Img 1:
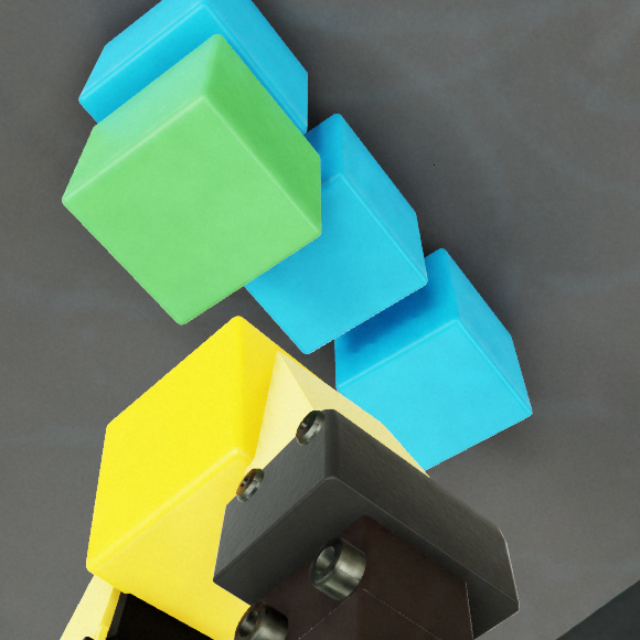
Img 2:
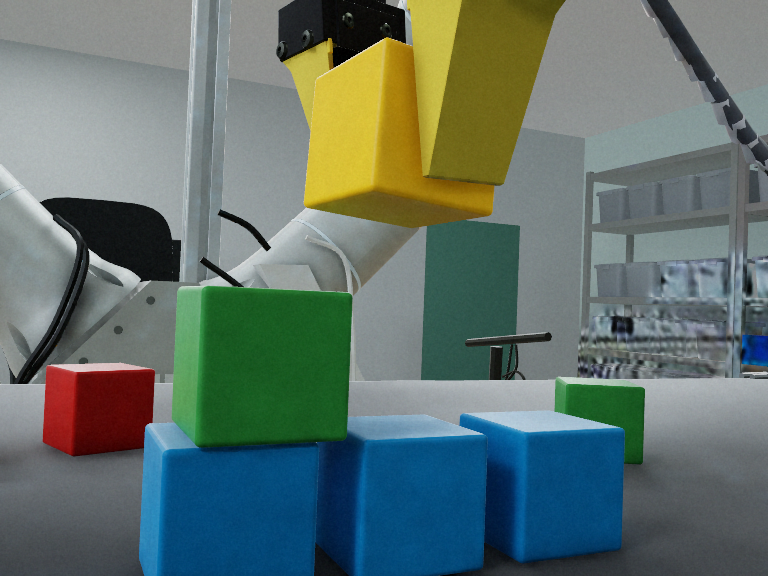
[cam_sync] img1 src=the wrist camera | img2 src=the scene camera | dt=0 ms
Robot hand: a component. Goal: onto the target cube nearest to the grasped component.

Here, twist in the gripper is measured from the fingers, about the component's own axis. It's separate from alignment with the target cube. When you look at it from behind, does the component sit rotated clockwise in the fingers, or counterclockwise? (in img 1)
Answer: clockwise
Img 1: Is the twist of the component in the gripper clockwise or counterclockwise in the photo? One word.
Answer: clockwise
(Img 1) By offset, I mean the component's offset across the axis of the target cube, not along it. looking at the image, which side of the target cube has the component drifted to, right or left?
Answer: left
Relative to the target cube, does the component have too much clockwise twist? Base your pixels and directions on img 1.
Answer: No.
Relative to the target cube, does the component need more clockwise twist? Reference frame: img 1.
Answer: Yes.
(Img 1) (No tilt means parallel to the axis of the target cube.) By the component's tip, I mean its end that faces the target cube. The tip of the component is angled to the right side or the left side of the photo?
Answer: It is angled to the left side.
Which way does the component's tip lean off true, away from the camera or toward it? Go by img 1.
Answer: Toward
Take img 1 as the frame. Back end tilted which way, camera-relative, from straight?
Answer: Away from the camera.
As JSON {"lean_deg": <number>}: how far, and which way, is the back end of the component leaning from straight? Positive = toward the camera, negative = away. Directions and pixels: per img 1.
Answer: {"lean_deg": -1.9}
